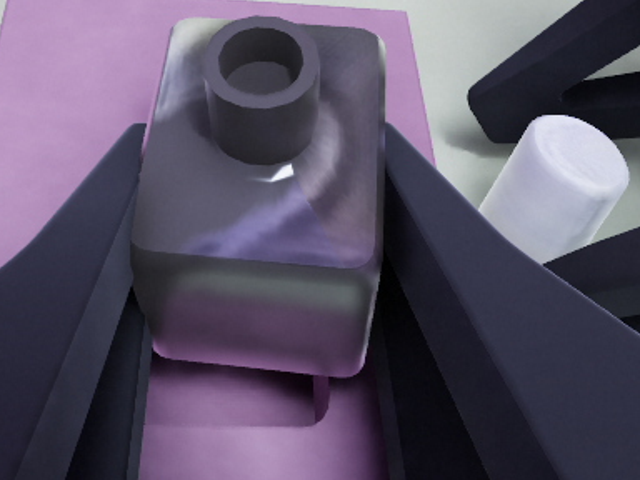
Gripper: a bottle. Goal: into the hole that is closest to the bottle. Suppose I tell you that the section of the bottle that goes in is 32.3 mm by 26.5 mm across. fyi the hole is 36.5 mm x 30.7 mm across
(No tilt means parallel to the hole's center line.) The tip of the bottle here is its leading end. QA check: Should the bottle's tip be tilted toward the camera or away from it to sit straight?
The tip should be tilted 4° toward the camera.
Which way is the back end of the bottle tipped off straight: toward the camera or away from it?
The back end is tipped toward the camera.
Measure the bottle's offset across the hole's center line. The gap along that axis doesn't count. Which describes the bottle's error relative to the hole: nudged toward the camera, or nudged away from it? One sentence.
It's nudged away from the camera.
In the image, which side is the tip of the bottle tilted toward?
Right
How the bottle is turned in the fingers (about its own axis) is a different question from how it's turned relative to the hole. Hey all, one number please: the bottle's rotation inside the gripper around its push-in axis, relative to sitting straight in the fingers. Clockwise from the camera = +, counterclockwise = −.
7°
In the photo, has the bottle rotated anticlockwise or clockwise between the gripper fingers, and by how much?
It has rotated 7° clockwise between the fingers.
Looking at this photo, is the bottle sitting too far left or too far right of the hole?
It's sitting too far right.
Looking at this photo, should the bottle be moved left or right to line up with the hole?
It should be moved left.
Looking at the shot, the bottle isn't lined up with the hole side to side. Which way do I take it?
Left
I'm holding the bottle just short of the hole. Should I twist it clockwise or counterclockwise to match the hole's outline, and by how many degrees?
Counterclockwise, 7 degrees.
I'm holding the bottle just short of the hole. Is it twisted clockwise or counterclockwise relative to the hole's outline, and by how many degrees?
Clockwise, 7 degrees.
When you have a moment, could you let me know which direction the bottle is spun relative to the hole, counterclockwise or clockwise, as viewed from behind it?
Clockwise
